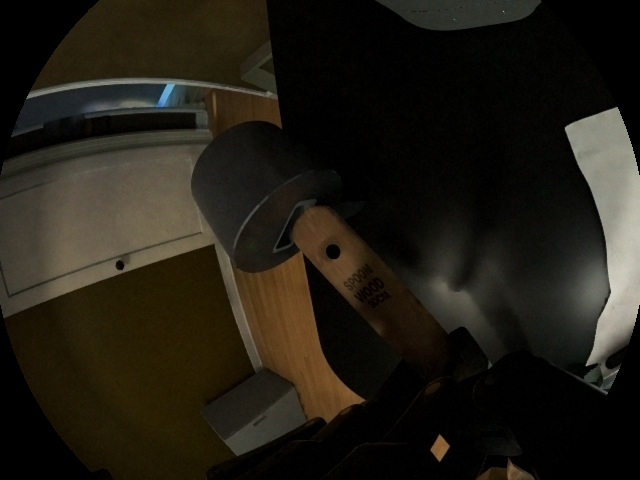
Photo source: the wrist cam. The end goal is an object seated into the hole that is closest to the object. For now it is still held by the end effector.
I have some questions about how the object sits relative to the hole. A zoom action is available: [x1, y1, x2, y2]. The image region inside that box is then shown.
[230, 100, 470, 340]
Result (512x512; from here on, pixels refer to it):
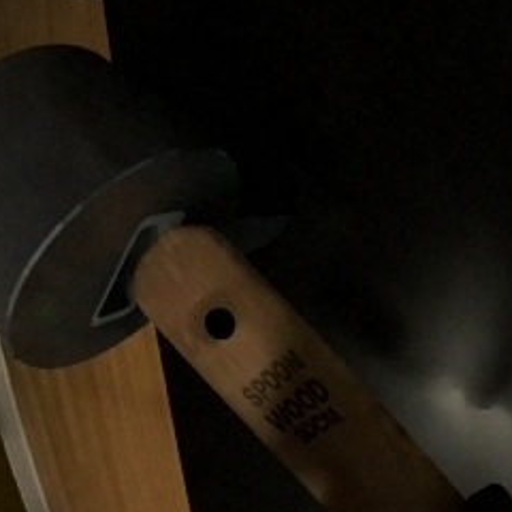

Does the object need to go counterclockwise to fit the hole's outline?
Yes

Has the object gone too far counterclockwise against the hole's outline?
No

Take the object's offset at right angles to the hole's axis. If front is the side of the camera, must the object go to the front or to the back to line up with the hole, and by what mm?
To the back, 4.1 mm.

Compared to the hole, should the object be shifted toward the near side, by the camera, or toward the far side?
Toward the far side, 4.1 mm.

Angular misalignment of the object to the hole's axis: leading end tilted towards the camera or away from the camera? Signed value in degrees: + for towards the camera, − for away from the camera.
5.8
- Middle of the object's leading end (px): [155, 245]
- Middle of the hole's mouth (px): [135, 271]
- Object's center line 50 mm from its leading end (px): [328, 431]
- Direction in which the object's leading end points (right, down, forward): [-0.66, -0.72, 0.21]
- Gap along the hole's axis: 0.7 mm
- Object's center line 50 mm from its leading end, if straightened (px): [333, 431]
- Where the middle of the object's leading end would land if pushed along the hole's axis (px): [153, 243]
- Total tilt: 5.8°
